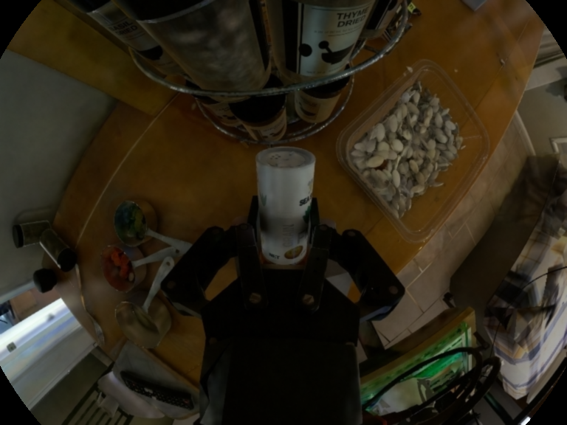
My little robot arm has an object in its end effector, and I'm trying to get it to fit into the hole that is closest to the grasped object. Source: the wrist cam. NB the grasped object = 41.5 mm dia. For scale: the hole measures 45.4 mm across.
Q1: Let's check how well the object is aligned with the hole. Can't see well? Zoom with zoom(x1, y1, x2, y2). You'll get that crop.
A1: zoom(180, 100, 390, 310)
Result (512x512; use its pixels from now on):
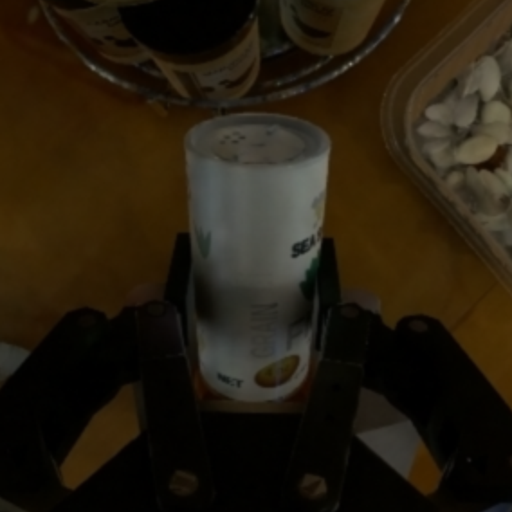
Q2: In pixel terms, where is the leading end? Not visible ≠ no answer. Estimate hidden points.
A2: (254, 365)
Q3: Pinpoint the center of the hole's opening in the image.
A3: (255, 377)
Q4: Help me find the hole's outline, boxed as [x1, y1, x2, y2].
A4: [194, 339, 316, 423]
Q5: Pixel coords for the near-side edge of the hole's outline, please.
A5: (254, 423)
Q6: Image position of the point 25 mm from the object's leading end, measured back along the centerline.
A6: (254, 315)
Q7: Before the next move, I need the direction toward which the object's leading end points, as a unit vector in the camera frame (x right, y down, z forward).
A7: [-0.01, 0.81, 0.59]
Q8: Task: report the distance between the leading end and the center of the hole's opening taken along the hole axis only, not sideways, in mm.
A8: 2
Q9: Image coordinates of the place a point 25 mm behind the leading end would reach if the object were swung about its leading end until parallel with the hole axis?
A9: (254, 312)
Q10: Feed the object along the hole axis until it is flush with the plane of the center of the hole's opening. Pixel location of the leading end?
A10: (254, 368)
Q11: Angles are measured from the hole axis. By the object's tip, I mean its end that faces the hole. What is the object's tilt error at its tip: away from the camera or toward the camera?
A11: The tip is off by 4° away from the camera.
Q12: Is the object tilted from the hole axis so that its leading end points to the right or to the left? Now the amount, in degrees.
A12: 0 degrees
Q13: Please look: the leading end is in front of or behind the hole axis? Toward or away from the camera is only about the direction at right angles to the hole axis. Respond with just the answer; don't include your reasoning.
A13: Behind
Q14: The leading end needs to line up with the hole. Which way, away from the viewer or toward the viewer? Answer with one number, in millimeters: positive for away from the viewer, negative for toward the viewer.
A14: -5
